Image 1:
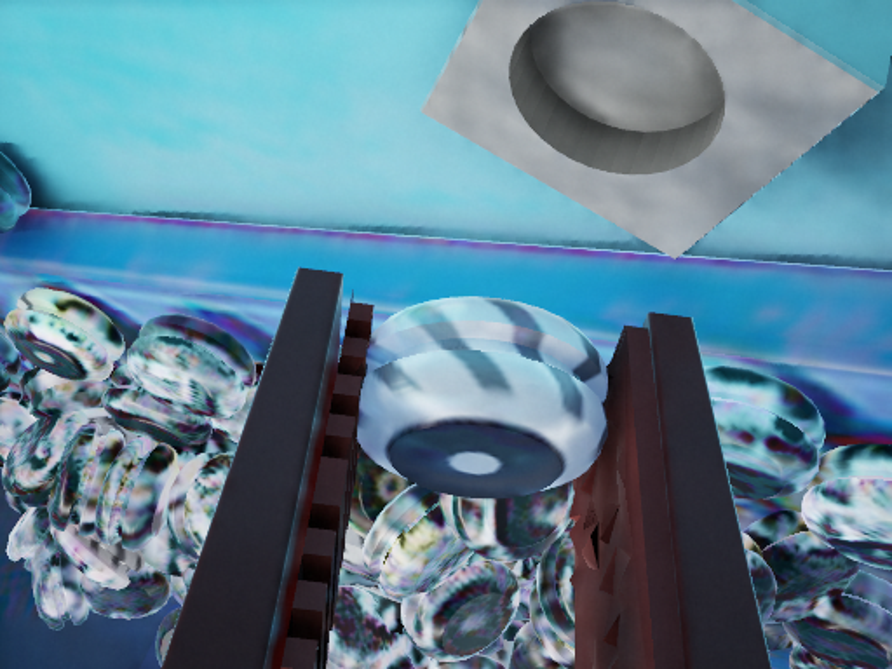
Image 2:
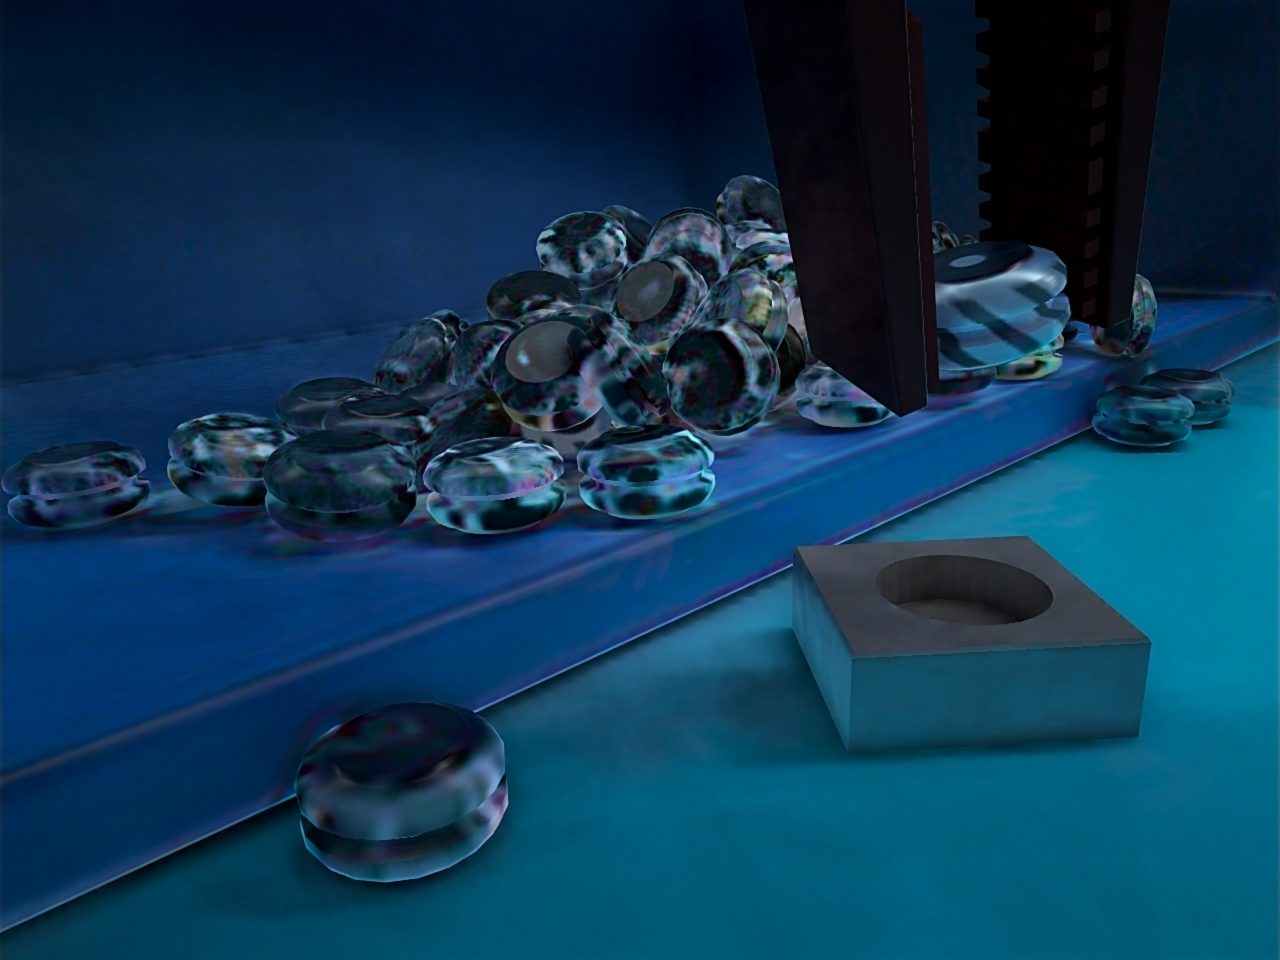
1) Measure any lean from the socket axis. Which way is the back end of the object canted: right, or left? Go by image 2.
It's canted left.
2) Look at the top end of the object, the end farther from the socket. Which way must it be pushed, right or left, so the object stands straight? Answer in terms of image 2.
Right
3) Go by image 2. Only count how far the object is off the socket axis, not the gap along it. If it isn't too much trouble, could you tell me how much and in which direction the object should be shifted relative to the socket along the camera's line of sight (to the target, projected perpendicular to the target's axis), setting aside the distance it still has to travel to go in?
4 mm toward the camera
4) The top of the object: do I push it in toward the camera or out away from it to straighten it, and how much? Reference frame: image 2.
Out away from the camera, 11 degrees
